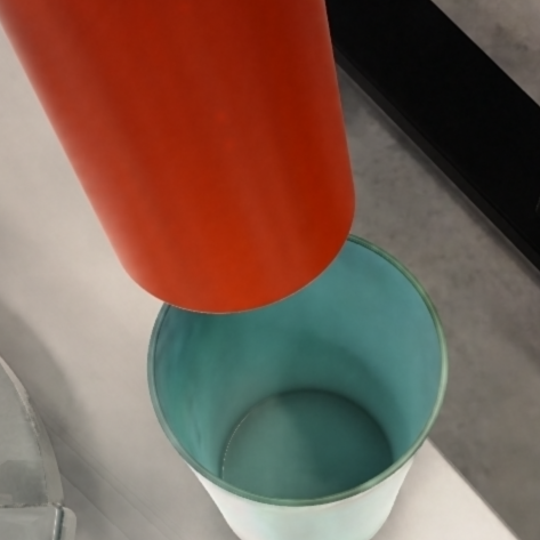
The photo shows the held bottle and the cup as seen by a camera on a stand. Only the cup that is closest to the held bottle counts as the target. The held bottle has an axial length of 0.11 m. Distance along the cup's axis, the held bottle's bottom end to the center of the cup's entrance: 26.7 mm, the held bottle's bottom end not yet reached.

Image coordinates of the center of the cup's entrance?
(298,358)
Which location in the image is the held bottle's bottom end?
(234,212)
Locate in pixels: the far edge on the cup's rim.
(282,231)
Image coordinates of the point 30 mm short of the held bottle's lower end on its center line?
(184,57)
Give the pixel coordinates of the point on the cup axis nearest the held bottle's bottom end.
(293,287)
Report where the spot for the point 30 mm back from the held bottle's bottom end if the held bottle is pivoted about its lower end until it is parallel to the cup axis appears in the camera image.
(213,87)
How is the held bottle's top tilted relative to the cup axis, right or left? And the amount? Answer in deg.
left, 6 degrees
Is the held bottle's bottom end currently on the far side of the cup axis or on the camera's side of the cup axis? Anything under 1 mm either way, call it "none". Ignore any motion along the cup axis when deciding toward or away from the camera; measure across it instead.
far side
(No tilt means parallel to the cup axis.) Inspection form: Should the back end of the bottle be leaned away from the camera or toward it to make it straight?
The back end should be leaned 9° toward the camera.
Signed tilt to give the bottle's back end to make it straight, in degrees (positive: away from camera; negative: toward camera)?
-9°
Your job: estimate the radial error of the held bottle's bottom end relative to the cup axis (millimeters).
14.1 mm
